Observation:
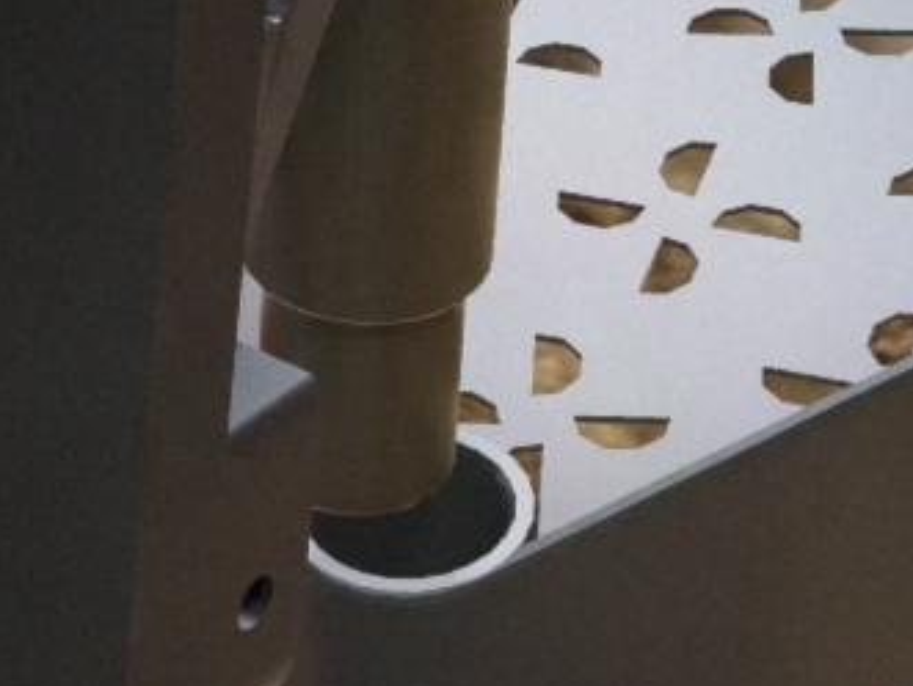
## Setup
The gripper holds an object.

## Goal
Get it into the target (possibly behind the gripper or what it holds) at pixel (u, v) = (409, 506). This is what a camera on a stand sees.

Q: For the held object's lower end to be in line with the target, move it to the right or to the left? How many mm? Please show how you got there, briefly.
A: Lower end at (355, 459), target at (409, 506)
Gap along the axis ≈ 3.2 mm
Pushed straight in, it lands at (356, 493)
Its miss has a component of 52.2 px to the left
Scale that way ≈ 14.6 px/mm
Offset = 52.2 / 14.6 = 3.6 mm
So: Right, 3.6 mm
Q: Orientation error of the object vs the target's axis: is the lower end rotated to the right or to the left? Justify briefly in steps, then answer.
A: Lower end at (355, 459)
30 mm back along its center line: (374, 87)
If it were straight, that would be at (340, 108)
The difference has a component of 35.0 px to the right
At about 15.65 px/mm, that's 35.0 / 15.65 = 2.2 mm
Its top leans asin(2.2 / 30) = 4° that way, so its lower end points to the left
So: Left
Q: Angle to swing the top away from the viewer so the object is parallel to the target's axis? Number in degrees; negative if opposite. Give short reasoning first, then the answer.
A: If it were straight, the object would be seen about 48° from end-on
It's seen about 53° from end-on
Its top leans 53 - 48 = 5° away from the viewer, so its lower end points toward the viewer
So: -5
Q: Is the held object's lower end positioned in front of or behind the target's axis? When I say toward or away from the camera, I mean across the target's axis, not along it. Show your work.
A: Lower end at (355, 459), target at (409, 506)
Gap along the axis ≈ 3.2 mm
Pushed straight in, it lands at (356, 493)
Its miss has a component of 14.2 px away from the viewer
Scale that way ≈ 9.8 px/mm
Offset = 14.2 / 9.8 = 1.4 mm
So: Behind
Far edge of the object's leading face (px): (352, 399)
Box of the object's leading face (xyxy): [256, 400, 453, 520]
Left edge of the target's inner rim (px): (306, 510)
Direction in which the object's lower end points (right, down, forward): [-0.06, 0.79, 0.61]
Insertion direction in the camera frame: [0.01, 0.74, 0.67]
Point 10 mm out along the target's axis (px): (405, 395)
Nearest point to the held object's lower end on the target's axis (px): (408, 471)
